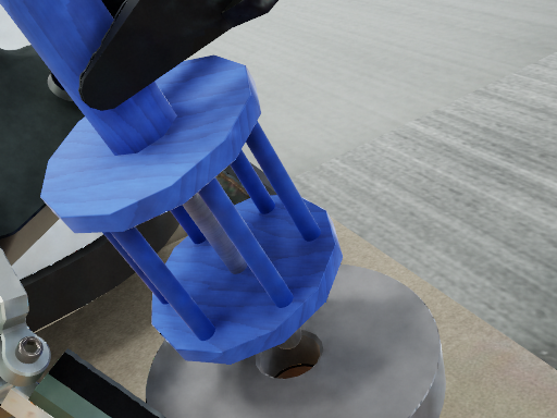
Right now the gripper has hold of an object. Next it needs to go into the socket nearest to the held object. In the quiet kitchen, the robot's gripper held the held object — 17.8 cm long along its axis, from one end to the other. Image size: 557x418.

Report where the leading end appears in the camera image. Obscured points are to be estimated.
[292, 342]

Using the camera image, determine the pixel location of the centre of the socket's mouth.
[289, 353]

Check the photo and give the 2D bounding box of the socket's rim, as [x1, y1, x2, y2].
[257, 331, 320, 377]

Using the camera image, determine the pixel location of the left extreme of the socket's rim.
[257, 362]

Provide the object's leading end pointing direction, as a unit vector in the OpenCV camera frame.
[0.42, 0.69, 0.59]

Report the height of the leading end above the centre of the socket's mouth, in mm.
2.5 mm

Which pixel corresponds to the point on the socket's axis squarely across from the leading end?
[287, 346]

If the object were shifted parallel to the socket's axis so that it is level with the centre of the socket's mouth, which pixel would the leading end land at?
[294, 349]

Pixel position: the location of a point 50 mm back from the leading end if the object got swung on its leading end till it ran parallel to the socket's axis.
[248, 183]

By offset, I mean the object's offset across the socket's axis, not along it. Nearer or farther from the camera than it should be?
farther

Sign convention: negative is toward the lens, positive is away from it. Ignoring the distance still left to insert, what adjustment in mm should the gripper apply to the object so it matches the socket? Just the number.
-0.8

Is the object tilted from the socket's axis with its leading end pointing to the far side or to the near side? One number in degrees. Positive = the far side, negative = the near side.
7

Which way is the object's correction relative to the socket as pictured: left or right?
Left

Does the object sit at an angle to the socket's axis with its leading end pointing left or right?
Right

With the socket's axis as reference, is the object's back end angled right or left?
Left
